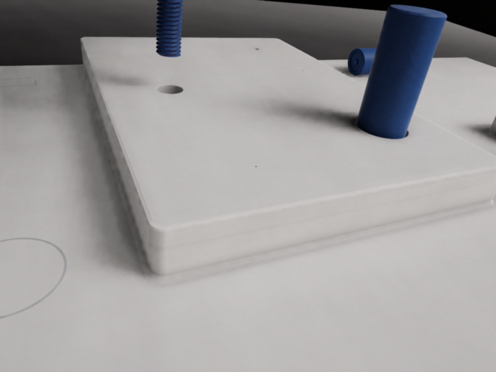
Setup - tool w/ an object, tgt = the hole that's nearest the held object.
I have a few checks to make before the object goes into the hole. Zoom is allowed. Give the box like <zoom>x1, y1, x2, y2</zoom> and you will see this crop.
<zoom>100, 0, 240, 140</zoom>
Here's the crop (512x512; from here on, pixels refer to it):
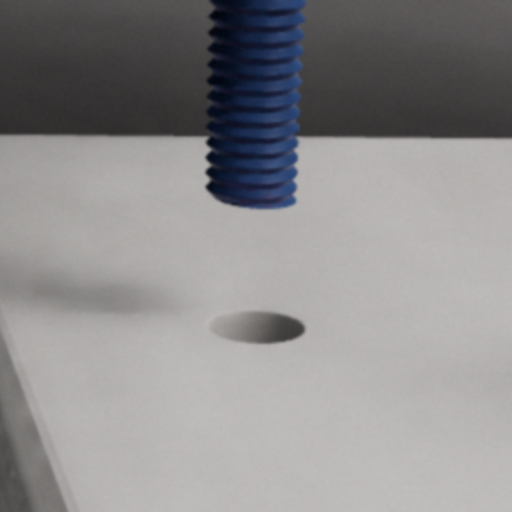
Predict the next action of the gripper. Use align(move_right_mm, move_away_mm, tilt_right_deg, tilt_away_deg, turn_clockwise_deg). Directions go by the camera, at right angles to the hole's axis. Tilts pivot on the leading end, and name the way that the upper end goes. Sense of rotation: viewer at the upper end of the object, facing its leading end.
align(0.4, -0.3, -2, 0, 0)
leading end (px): (251, 197)
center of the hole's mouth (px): (256, 325)
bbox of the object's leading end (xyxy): [205, 185, 296, 210]
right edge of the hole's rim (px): (304, 327)
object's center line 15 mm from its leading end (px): (255, 20)
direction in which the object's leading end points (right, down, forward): [-0.13, 0.84, 0.52]
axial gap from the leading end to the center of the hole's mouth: 12.0 mm
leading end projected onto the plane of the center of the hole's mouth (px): (251, 324)
